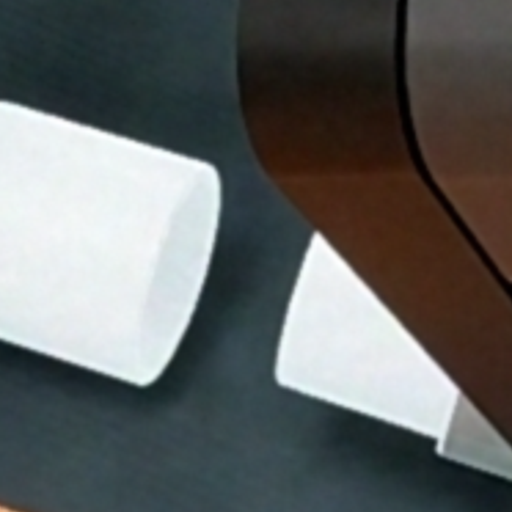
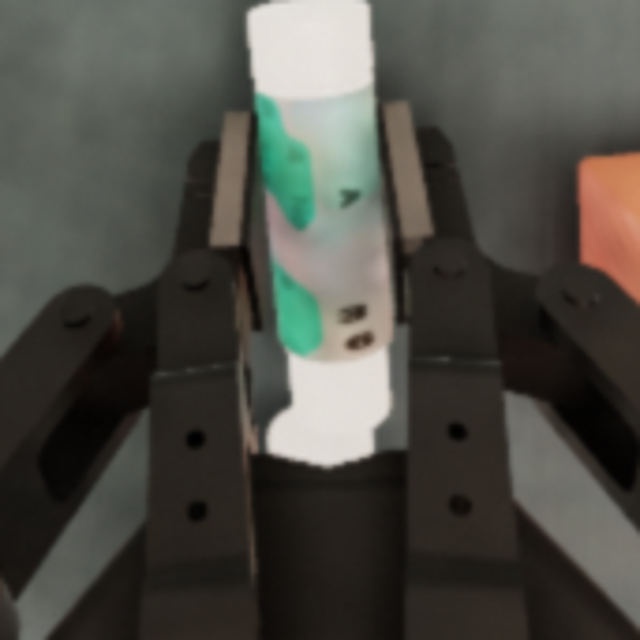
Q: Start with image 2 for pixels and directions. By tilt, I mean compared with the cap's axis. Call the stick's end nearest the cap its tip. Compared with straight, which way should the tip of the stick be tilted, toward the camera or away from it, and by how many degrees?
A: Away from the camera, 2°
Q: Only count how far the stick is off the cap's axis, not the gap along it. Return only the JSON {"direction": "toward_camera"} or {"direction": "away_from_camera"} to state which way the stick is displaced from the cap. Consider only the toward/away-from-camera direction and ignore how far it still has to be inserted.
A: {"direction": "toward_camera"}
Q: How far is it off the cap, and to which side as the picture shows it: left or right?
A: 5.2 mm to the right
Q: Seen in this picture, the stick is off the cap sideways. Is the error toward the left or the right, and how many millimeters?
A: Toward the right, 5.2 mm
